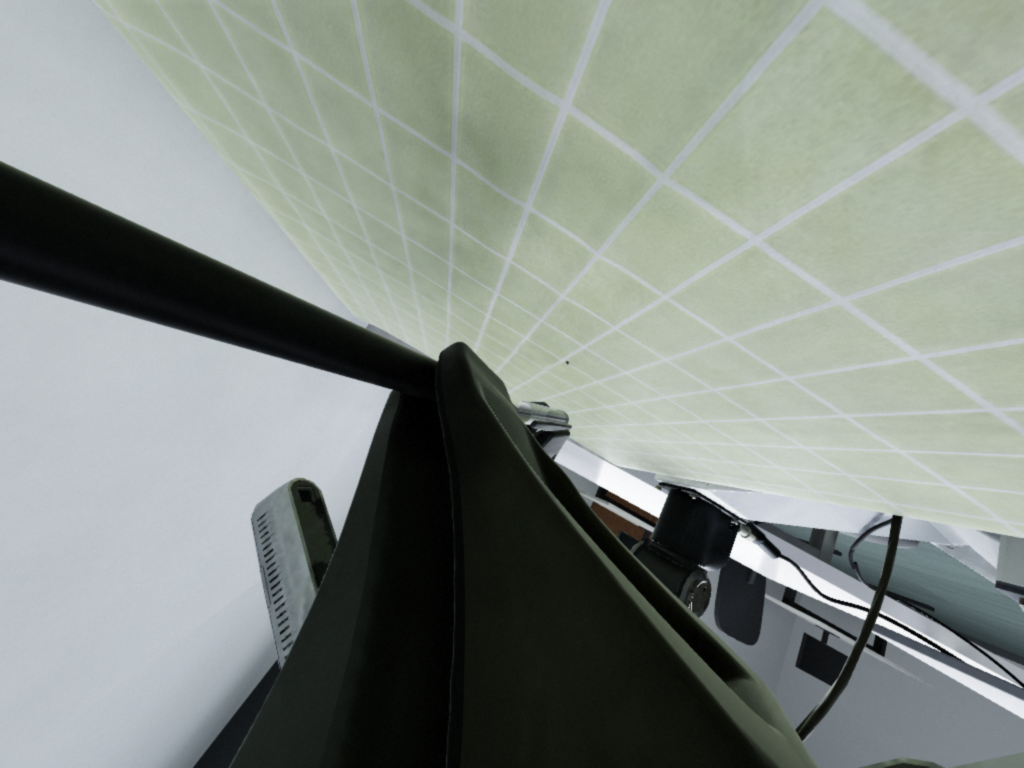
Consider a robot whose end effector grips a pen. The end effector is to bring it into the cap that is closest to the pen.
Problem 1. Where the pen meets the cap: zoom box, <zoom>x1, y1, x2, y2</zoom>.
<zoom>480, 380, 580, 480</zoom>
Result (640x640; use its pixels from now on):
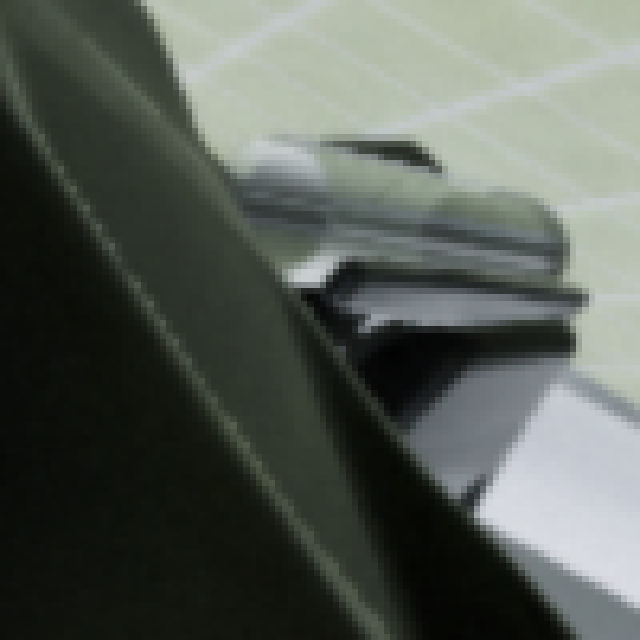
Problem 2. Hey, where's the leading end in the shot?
(222, 197)
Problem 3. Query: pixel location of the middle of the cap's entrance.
(269, 207)
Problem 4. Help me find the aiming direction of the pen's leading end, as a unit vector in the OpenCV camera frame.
[0.35, 0.20, 0.92]
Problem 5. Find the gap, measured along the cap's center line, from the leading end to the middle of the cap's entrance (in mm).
8.9 mm
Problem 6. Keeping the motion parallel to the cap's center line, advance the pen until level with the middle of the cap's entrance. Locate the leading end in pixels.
(291, 209)
